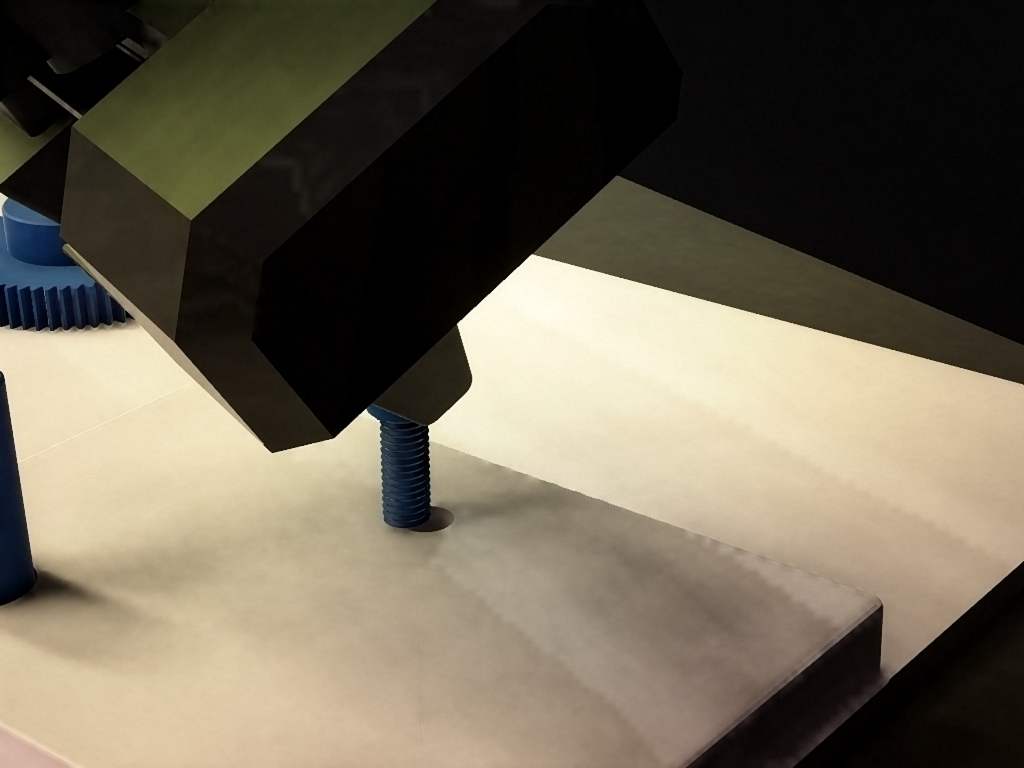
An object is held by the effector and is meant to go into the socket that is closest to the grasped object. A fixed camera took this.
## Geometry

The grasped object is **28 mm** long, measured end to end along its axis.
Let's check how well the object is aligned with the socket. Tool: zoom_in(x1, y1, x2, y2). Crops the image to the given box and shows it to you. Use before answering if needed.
zoom_in(300, 360, 510, 570)
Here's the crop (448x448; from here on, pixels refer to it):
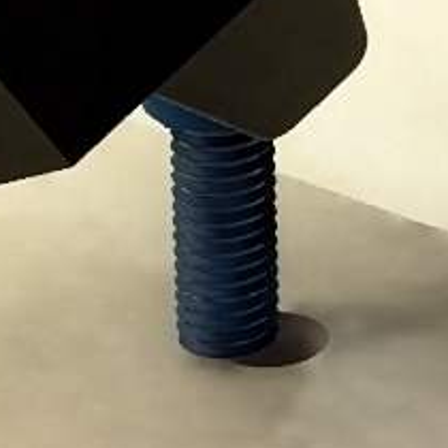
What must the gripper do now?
Shift the object 3.4 mm right. Then push it straight in.
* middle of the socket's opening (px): [271, 337]
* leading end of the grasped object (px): [228, 335]
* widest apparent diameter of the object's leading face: 103 px
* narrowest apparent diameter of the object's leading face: 48 px
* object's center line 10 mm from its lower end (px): [224, 221]
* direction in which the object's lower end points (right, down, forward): [0.00, 0.91, 0.40]
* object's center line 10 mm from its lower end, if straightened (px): [221, 222]
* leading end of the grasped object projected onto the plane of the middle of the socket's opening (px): [228, 342]
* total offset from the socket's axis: 3.4 mm
